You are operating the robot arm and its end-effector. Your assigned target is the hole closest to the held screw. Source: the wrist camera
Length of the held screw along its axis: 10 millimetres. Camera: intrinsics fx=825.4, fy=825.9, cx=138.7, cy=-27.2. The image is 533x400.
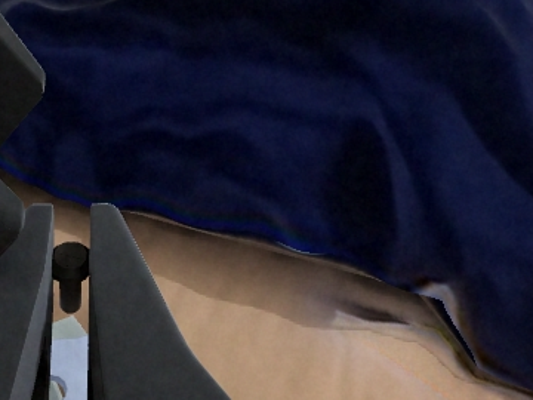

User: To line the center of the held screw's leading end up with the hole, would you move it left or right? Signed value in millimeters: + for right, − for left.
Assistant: 0.0

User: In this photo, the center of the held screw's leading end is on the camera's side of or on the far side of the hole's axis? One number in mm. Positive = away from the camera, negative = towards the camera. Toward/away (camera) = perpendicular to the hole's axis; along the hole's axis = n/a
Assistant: -2.4

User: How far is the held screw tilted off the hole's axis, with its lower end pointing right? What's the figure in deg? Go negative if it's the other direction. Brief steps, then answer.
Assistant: Lower end at (70, 306)
10 mm back along its center line: (70, 254)
If it were straight, that would be at (82, 254)
The difference has a component of 11.7 px left
At about 8.27 px/mm, that's 11.7 / 8.27 = 1.4 mm
Its back end leans asin(1.4 / 10) = 8° that way, so its lower end points right
So: +8

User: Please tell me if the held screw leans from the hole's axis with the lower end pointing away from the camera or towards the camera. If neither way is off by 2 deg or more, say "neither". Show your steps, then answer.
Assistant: If it were straight, the held screw would be seen about 36° from end-on
It's seen about 35° from end-on
Its back end leans 36 - 35 = 1° towards the camera, so its lower end points away from the camera
So: neither

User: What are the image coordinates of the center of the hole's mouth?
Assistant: (51, 389)

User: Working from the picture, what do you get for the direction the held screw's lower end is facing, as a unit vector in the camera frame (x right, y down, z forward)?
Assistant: [-0.04, 0.84, 0.54]

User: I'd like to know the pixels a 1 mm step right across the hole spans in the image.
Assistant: 6.9

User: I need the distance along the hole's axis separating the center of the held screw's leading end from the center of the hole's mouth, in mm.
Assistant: 22.4 mm

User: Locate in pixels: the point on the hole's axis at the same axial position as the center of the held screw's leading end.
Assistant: (74, 290)
